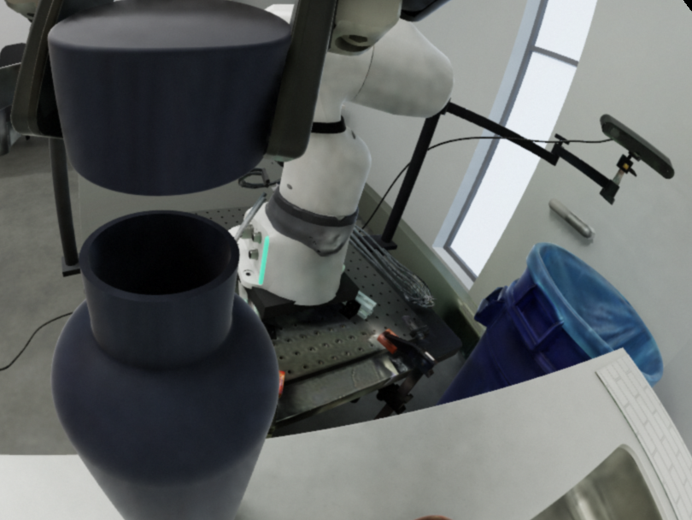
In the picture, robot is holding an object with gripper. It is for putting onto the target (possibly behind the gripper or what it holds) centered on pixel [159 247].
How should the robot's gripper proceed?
Swing the object's top 2° right and 16° away from the camera, pivoting on its leading end. Shift the object 1.2 mm left and 8.5 mm towards the camera. Then push it straight on.

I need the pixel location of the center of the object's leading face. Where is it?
x=167, y=133

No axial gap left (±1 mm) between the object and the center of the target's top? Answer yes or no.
No

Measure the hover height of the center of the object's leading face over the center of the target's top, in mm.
23.8

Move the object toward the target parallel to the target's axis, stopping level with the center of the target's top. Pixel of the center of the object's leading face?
x=164, y=228

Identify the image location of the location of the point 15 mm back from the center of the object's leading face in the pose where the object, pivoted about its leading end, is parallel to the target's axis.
x=172, y=64
